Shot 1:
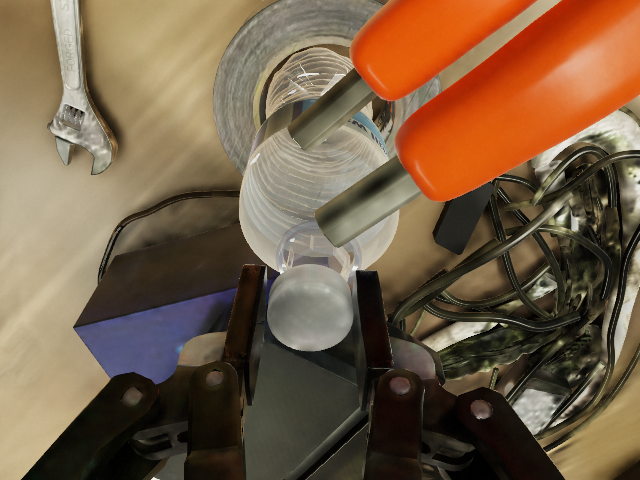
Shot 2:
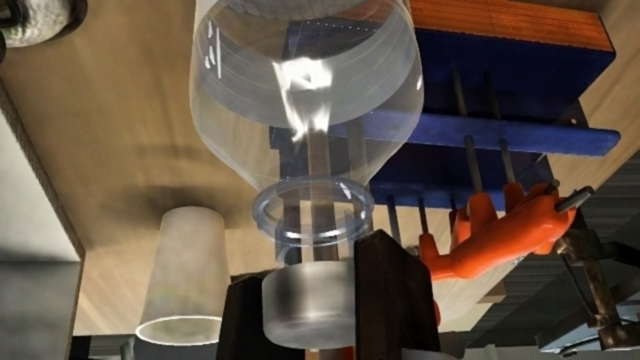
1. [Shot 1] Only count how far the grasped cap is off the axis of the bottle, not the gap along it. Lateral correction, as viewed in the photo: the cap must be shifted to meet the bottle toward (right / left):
Right
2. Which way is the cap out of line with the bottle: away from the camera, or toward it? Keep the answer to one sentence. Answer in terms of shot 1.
It is out of line away from the camera.
